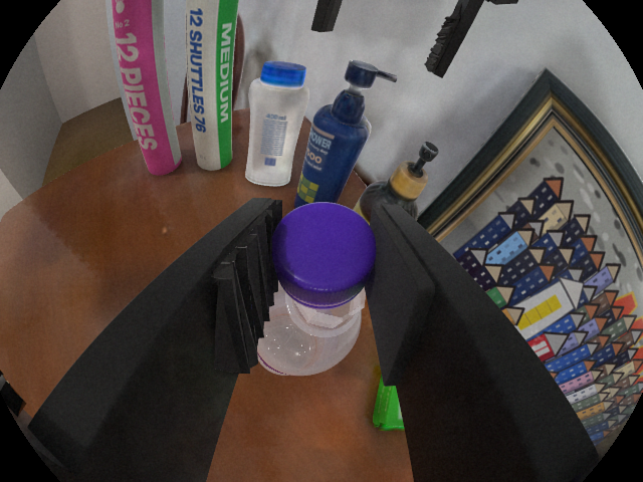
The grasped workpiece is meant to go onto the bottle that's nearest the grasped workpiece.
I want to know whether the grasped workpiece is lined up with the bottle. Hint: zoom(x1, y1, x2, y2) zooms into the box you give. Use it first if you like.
zoom(250, 170, 410, 330)
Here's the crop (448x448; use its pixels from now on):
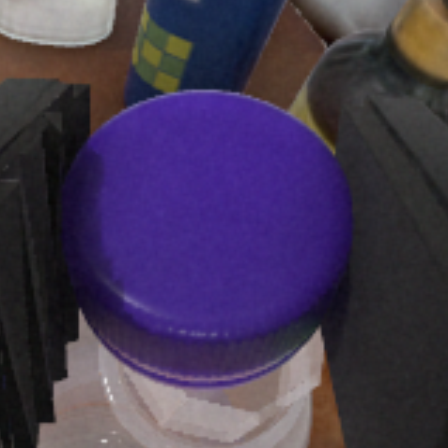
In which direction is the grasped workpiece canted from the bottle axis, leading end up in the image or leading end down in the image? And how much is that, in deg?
Down, 2.0 degrees
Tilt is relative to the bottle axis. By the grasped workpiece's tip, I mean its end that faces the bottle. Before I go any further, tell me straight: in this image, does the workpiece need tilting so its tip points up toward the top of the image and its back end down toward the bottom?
Yes
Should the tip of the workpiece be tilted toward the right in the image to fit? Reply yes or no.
no
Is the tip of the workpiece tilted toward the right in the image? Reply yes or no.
yes
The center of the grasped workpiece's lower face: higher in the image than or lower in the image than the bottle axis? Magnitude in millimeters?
Higher, 5 mm
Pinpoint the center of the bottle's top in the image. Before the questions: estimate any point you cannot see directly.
(236, 326)
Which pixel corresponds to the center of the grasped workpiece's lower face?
(202, 271)
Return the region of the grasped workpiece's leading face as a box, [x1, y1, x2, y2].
[77, 169, 327, 392]
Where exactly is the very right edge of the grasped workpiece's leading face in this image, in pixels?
(327, 271)
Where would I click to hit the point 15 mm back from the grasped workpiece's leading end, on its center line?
(208, 203)
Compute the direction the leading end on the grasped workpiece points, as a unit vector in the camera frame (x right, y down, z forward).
[-0.03, 0.54, 0.84]
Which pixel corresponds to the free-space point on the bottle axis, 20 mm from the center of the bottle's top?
(293, 256)
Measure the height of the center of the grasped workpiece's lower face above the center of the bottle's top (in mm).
4 mm
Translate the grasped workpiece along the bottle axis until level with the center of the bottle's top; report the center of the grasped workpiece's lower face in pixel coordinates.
(195, 284)
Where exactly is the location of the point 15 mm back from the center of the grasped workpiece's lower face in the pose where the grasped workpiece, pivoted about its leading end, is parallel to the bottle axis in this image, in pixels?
(237, 210)
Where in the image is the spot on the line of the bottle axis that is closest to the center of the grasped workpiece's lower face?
(245, 315)
